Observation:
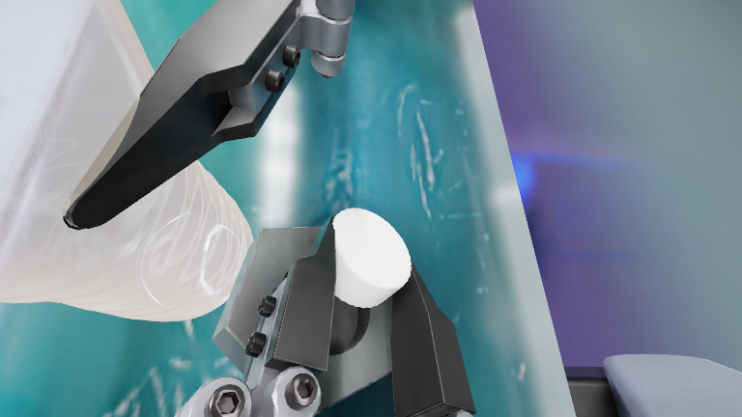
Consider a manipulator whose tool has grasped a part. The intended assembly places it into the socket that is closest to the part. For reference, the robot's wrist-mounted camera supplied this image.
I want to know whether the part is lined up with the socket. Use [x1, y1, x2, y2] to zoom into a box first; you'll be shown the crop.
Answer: [180, 120, 450, 390]
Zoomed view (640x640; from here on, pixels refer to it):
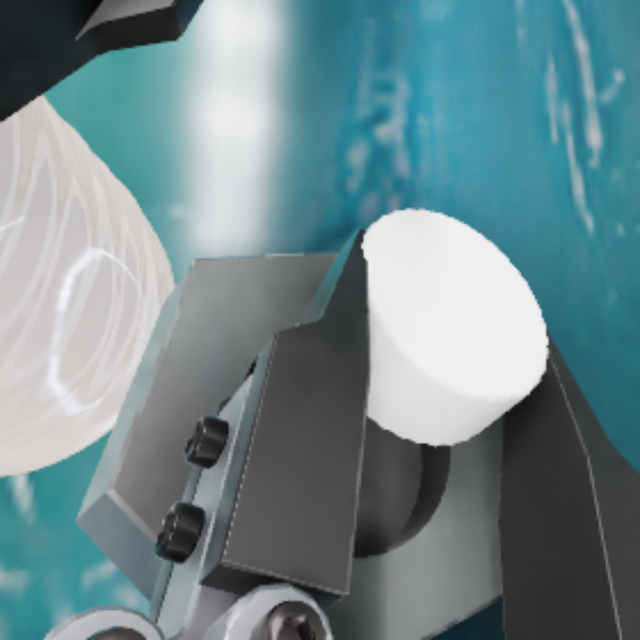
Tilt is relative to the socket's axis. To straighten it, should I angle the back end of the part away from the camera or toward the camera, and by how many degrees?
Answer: Toward the camera, 5 degrees
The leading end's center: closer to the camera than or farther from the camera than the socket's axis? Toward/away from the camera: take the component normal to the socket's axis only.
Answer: farther
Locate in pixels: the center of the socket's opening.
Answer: (353, 426)
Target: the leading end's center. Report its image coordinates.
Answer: (411, 343)
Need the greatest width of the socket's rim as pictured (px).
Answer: 246
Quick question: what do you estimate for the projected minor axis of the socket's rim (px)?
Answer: 206
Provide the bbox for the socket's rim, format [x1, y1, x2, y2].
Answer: [238, 317, 450, 557]
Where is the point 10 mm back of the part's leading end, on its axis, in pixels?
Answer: (444, 312)
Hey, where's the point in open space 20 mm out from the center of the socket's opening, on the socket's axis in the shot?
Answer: (420, 381)
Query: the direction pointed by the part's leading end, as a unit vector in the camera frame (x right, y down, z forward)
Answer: [-0.57, 0.62, 0.53]
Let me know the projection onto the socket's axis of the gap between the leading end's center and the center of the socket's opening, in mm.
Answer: 8
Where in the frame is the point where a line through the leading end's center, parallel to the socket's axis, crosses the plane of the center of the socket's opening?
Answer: (386, 362)
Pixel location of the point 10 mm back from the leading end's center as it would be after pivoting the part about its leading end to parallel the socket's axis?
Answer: (445, 319)
